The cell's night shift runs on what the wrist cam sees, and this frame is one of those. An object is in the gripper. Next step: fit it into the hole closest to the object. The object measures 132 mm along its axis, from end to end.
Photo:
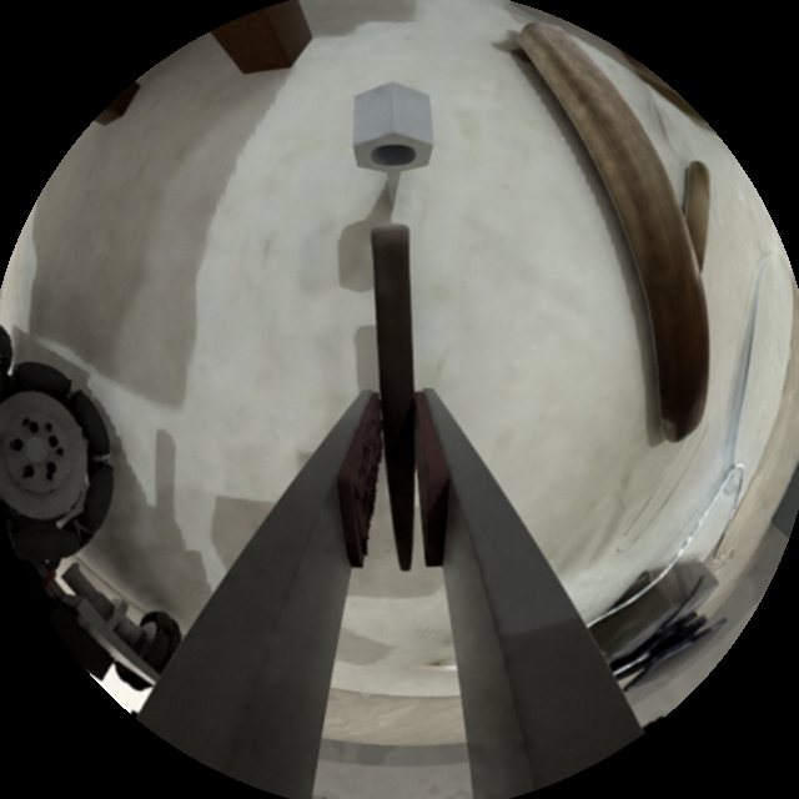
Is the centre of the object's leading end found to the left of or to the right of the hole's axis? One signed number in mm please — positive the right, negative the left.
-1.6

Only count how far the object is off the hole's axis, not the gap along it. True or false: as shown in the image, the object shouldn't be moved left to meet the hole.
True

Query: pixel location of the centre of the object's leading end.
[389, 226]

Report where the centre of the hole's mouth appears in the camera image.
[393, 155]

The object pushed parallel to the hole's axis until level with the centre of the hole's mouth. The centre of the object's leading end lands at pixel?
[387, 155]

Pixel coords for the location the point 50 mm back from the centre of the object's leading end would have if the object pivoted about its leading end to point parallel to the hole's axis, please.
[395, 395]

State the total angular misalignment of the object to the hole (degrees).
1.3°
